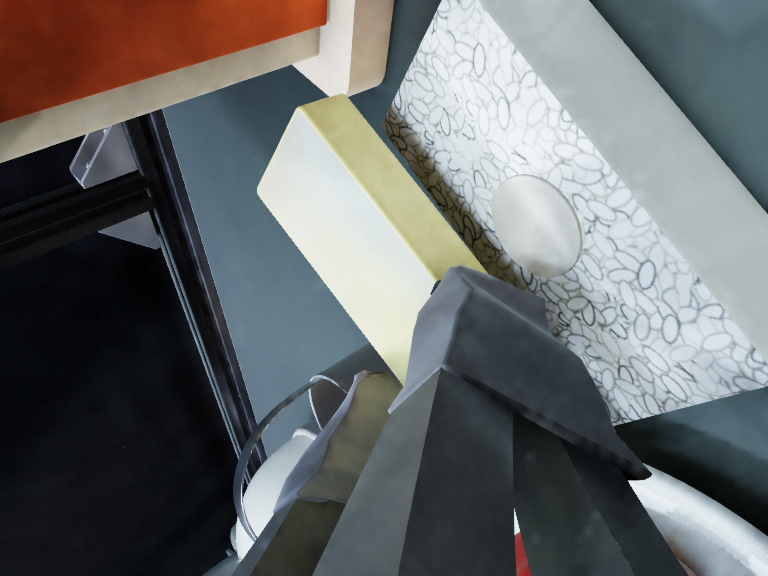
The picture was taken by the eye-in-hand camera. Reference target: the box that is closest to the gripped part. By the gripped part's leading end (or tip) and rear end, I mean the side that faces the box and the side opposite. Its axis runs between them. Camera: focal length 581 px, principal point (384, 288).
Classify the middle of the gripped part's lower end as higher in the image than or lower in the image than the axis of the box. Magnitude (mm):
lower, 1.0 mm
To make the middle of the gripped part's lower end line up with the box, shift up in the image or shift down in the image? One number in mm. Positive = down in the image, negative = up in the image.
-1.0
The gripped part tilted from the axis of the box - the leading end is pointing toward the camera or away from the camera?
away
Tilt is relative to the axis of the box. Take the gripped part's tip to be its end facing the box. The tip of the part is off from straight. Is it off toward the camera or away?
away
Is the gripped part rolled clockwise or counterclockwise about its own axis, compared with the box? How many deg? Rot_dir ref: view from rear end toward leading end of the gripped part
clockwise, 1°
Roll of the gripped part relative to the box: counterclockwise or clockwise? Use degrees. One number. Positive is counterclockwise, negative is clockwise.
-1
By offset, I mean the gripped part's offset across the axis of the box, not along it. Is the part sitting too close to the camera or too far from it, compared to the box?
Too far
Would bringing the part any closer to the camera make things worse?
No
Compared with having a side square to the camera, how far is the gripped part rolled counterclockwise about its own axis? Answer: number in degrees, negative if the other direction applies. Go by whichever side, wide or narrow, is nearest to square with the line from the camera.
2
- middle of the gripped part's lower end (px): (439, 292)
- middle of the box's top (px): (532, 228)
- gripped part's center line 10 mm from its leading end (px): (405, 316)
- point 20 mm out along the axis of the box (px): (443, 282)
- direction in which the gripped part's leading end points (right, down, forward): [0.65, -0.43, 0.62]
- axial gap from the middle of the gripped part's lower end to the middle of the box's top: 8.6 mm
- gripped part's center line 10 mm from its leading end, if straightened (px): (398, 317)
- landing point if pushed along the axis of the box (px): (471, 272)
